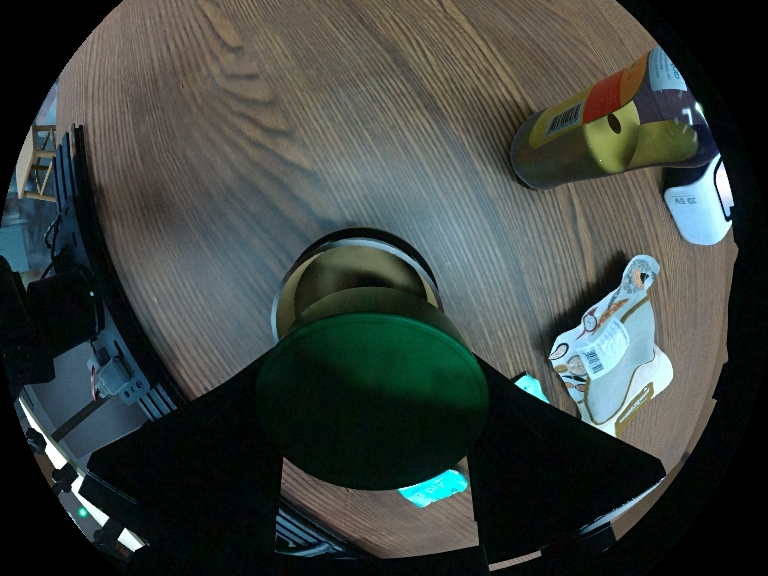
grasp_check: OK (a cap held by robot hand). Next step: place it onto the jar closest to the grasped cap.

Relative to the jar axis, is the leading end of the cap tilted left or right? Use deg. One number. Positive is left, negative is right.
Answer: -1

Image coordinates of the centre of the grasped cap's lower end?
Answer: (373, 382)

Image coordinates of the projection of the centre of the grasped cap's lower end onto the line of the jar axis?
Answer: (355, 333)

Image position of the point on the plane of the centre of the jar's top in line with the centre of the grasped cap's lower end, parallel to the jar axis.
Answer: (373, 378)

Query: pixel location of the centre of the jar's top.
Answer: (356, 331)

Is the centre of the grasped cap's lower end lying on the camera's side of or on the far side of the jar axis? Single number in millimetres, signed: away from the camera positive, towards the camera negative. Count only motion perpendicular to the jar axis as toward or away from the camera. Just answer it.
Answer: +17.7

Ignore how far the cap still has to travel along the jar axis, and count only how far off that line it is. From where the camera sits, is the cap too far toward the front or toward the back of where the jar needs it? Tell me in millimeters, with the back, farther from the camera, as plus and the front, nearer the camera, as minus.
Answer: +17.7 mm

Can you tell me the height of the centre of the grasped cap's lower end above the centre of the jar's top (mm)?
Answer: 2.5 mm

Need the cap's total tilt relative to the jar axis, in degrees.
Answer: 1 degree
